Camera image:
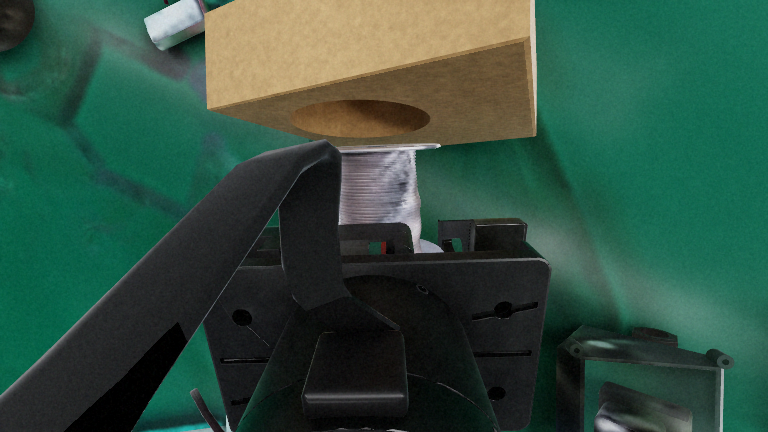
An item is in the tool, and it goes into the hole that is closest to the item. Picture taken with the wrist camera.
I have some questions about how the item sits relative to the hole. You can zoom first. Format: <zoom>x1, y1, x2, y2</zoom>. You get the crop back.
<zoom>190, 20, 500, 330</zoom>
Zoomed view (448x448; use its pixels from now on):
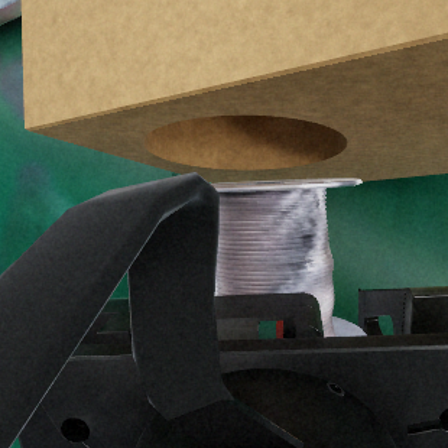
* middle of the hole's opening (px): [246, 148]
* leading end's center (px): [262, 181]
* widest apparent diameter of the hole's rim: 204 px
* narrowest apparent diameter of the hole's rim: 55 px
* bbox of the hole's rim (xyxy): [142, 115, 347, 169]
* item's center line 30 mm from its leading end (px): [266, 268]
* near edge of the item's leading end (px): [265, 184]
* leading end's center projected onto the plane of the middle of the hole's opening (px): [262, 149]
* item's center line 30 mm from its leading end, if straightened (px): [263, 269]
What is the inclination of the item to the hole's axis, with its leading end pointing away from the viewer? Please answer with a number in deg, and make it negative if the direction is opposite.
-12
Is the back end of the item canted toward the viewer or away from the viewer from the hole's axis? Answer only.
away
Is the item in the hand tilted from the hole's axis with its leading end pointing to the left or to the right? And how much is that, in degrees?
left, 2°
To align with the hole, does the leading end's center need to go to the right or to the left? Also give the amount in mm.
left, 5.4 mm
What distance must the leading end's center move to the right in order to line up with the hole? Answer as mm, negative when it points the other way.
-5.4
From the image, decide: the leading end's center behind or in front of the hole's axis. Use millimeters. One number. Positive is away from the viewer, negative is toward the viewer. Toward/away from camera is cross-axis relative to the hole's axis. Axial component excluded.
0.7
